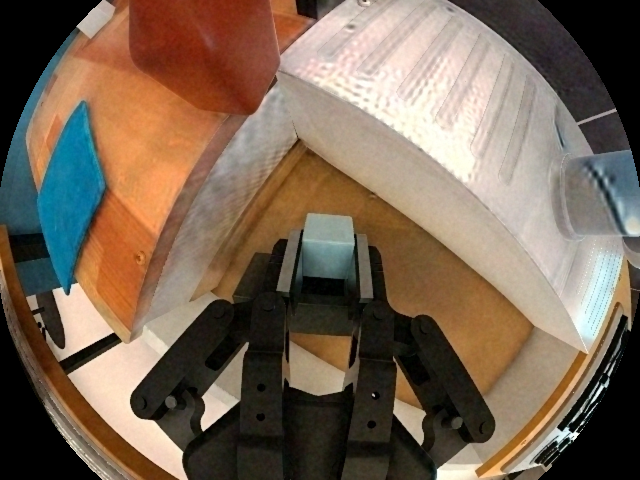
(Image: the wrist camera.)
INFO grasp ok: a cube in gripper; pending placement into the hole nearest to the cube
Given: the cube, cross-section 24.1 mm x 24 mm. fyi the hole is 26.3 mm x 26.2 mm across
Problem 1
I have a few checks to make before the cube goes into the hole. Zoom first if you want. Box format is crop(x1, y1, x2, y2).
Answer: crop(270, 220, 390, 340)
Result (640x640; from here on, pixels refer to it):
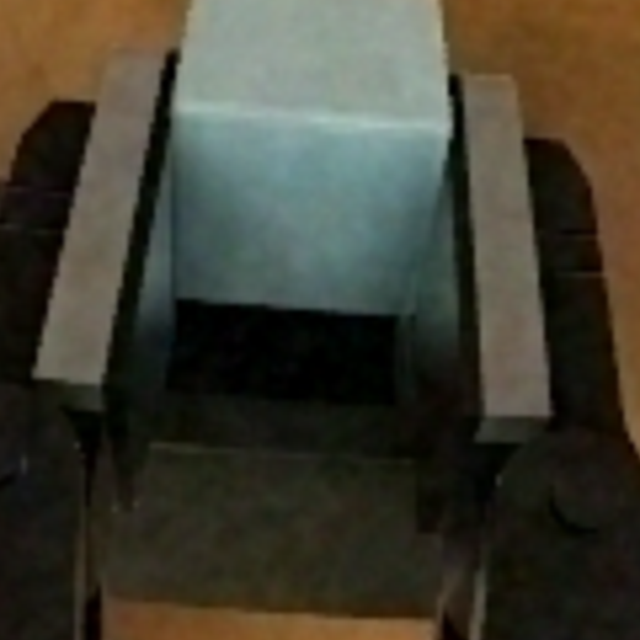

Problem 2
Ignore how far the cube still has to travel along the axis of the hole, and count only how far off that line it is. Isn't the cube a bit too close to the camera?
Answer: No

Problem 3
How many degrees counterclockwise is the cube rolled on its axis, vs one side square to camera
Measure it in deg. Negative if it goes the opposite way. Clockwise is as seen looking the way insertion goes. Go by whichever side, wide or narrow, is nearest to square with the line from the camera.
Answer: 1.6

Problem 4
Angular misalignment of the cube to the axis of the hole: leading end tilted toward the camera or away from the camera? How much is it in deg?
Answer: away, 7.1°

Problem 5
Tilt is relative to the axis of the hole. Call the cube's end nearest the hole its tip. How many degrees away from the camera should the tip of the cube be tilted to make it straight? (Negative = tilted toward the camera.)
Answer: -7.1°
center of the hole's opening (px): (285, 310)
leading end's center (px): (296, 227)
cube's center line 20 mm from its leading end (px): (312, 72)
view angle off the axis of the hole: 49.4°
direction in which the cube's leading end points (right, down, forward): [-0.06, 0.79, 0.61]
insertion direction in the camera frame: [-0.04, 0.86, 0.51]
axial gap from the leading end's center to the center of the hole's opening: 7.4 mm
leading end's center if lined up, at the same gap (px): (288, 254)
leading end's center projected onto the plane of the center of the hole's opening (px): (293, 283)
